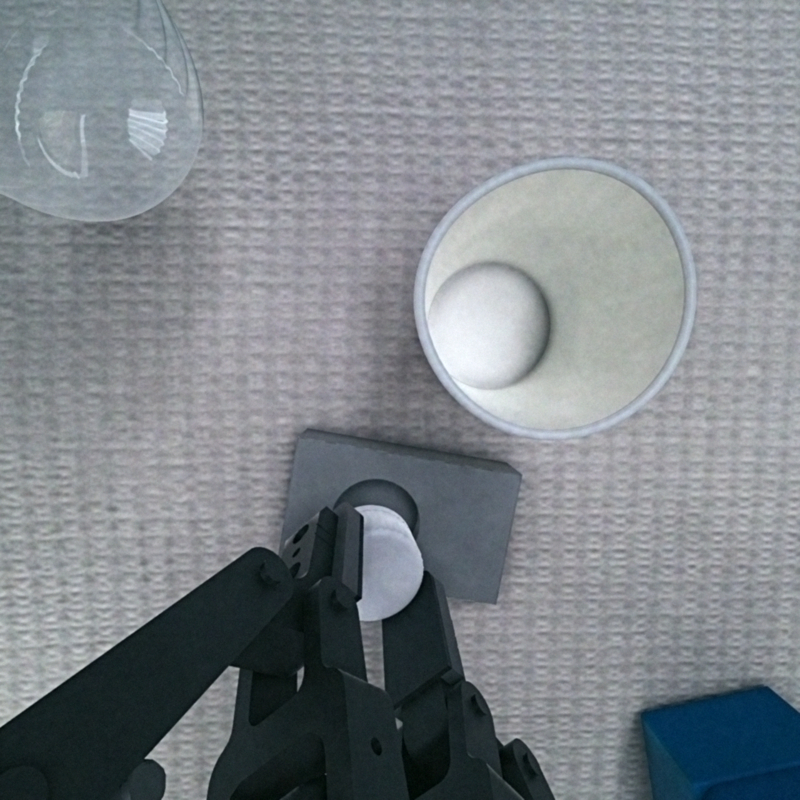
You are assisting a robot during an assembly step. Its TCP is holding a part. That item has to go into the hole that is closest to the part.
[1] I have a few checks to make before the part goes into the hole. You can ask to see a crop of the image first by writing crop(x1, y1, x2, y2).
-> crop(280, 440, 460, 620)
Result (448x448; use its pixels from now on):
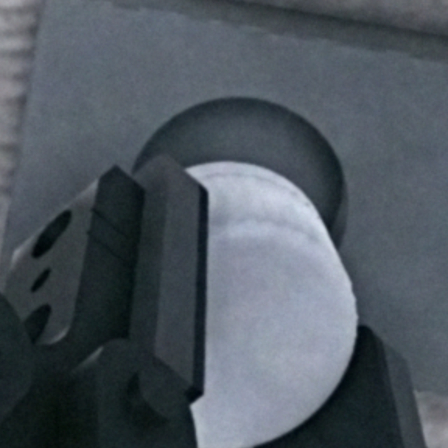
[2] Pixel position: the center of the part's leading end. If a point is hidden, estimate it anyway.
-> (216, 269)
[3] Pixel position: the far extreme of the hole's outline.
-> (230, 315)
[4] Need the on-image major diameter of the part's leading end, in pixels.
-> 235 px
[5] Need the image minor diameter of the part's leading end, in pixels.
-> 206 px
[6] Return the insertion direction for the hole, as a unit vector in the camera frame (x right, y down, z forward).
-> [-0.04, -0.08, 1.00]
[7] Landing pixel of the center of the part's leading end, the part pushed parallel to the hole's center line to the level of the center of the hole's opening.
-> (220, 219)
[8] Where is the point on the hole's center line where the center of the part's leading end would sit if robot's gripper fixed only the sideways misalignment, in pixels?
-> (235, 255)
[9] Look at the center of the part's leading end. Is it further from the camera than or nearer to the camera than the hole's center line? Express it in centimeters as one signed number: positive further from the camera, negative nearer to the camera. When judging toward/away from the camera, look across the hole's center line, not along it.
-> 0.2
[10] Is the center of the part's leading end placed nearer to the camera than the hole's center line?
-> no
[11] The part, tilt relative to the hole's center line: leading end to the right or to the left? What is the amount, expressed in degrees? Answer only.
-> left, 11 deg
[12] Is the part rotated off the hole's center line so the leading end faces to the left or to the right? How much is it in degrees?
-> left, 11 deg
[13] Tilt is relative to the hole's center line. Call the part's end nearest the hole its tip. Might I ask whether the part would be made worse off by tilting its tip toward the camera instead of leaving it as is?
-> Yes
